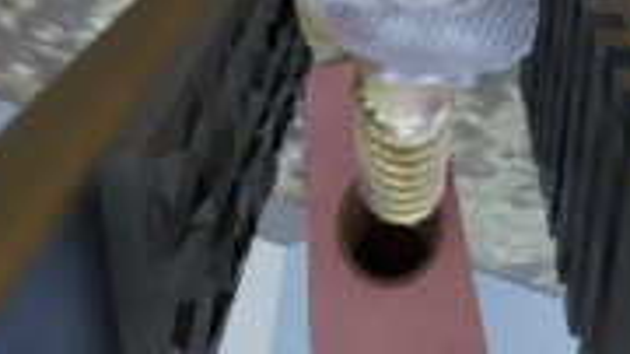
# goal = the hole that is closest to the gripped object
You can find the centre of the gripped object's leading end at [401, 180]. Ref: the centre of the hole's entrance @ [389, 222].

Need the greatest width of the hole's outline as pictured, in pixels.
106 px
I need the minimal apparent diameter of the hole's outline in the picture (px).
93 px
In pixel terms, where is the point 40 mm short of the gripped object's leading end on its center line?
[404, 23]
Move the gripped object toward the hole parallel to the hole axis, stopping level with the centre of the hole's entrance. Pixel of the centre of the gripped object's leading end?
[402, 233]
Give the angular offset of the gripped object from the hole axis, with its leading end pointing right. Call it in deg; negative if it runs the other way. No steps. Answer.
0
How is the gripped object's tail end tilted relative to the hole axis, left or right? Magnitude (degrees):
0°
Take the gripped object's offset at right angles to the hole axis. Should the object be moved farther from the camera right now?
Yes
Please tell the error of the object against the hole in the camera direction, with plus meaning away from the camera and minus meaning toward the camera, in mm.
-1.6 mm
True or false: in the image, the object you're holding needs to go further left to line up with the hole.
True
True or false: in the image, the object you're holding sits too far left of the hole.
False
